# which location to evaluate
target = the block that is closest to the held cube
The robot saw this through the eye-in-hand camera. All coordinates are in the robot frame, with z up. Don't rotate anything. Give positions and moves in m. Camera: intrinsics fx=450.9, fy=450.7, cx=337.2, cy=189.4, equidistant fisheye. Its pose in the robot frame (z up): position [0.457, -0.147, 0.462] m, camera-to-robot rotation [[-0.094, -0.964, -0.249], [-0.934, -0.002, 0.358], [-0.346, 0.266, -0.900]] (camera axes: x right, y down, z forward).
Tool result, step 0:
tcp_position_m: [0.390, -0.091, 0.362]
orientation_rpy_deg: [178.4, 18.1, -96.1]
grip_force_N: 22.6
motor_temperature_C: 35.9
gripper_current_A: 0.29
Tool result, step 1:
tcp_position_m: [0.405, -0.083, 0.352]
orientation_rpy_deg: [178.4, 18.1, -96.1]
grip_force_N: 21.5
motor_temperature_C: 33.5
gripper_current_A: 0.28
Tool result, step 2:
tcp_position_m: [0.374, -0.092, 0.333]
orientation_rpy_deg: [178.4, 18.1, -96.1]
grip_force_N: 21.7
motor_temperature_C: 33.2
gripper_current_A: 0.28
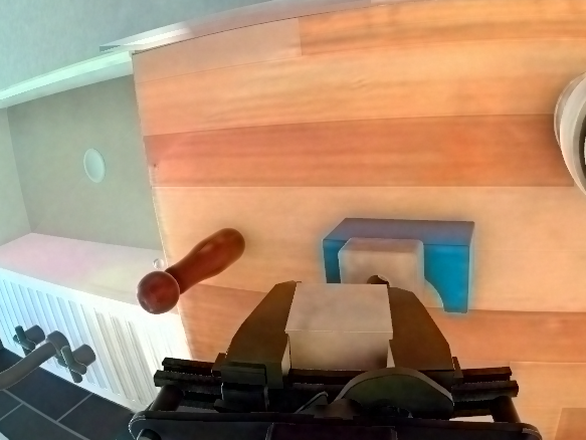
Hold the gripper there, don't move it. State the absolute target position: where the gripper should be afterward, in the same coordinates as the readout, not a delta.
[0.374, -0.092, 0.333]
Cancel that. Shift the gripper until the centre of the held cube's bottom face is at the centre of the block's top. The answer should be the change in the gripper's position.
[0.003, -0.008, -0.020]
